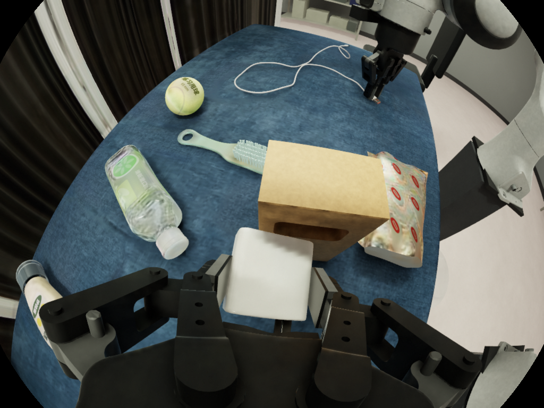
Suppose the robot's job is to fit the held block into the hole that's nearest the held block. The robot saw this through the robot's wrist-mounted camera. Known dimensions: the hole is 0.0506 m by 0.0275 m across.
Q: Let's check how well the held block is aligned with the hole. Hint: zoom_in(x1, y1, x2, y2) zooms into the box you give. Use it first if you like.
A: zoom_in(100, 128, 380, 408)
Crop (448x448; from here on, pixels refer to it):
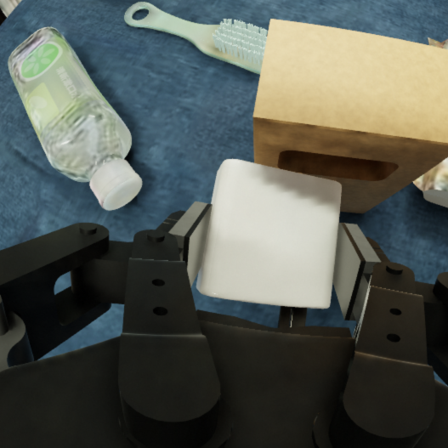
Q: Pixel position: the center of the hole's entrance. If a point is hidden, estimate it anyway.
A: (336, 167)
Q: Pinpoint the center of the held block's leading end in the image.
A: (278, 178)
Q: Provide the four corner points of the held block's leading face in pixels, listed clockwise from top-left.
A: (225, 155), (347, 182), (319, 194), (215, 172)
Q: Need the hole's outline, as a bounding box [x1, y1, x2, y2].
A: [276, 148, 403, 182]
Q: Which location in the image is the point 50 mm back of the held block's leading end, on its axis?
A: (261, 298)
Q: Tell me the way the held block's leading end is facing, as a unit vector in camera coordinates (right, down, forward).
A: [0.13, -0.89, 0.43]
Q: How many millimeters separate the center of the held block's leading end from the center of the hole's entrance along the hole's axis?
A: 8 mm
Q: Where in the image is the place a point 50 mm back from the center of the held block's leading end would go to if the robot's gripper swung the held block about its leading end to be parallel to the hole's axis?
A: (262, 299)
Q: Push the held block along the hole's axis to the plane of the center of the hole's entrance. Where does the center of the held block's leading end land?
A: (281, 160)
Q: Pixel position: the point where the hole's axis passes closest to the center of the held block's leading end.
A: (335, 185)
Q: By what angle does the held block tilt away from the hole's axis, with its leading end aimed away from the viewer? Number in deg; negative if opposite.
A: 0
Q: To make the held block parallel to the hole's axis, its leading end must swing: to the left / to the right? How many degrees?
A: left, 1°
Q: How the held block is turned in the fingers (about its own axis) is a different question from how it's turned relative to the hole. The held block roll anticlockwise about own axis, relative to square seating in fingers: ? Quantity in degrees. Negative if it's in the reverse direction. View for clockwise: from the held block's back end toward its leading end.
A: -14
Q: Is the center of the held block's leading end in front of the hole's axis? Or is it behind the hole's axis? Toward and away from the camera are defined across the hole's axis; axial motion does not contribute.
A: in front
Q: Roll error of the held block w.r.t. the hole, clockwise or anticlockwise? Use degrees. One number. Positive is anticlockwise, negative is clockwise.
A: -15
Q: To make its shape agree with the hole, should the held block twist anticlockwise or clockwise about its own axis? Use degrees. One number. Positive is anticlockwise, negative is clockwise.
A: 15
